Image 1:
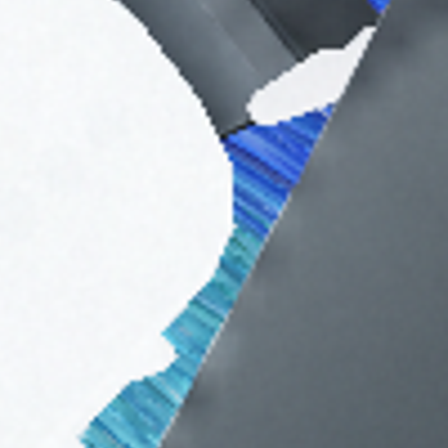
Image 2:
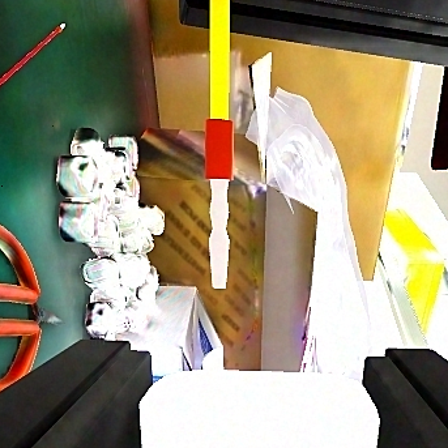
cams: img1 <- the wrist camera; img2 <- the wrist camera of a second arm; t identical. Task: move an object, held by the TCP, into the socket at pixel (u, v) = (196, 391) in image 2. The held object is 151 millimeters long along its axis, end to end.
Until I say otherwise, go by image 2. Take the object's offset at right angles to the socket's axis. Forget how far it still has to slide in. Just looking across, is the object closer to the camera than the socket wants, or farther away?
farther away
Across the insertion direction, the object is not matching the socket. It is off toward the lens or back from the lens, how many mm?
Back from the lens, 2 mm.
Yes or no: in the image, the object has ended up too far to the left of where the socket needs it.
No
